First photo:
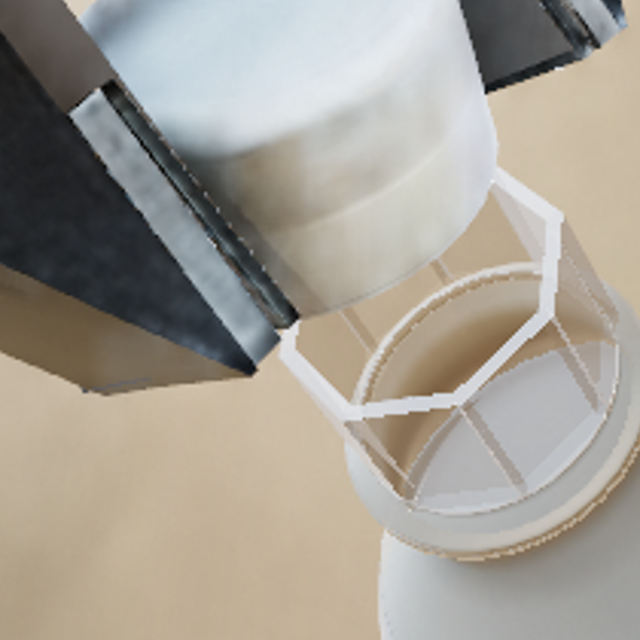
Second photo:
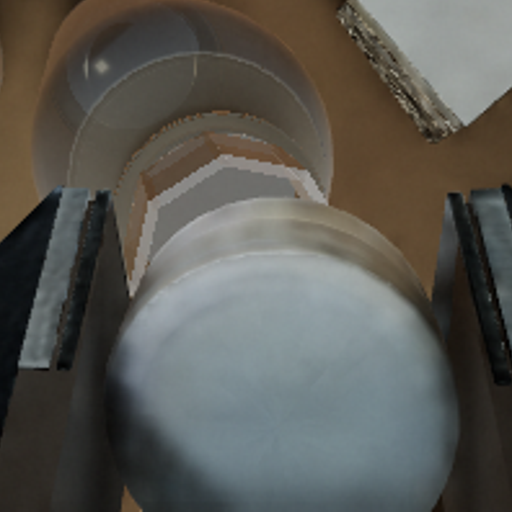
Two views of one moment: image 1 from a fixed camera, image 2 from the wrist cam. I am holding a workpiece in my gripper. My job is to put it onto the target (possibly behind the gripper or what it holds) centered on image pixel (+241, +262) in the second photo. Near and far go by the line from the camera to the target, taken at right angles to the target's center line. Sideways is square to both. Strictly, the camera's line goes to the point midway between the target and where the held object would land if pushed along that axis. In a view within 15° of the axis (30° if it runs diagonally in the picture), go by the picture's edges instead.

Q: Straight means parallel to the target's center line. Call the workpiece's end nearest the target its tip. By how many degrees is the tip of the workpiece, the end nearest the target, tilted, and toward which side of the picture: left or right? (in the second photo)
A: 12° to the right
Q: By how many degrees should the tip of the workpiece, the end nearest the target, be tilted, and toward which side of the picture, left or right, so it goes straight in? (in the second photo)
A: 12° to the left
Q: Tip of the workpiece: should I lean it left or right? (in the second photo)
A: Left.
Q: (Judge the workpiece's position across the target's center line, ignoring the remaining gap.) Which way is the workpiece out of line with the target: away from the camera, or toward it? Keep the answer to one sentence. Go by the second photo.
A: It is out of line away from the camera.
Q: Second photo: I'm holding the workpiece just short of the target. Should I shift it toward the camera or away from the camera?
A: I should shift it toward the camera.
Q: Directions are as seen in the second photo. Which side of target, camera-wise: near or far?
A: Far.
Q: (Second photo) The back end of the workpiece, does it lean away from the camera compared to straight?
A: No
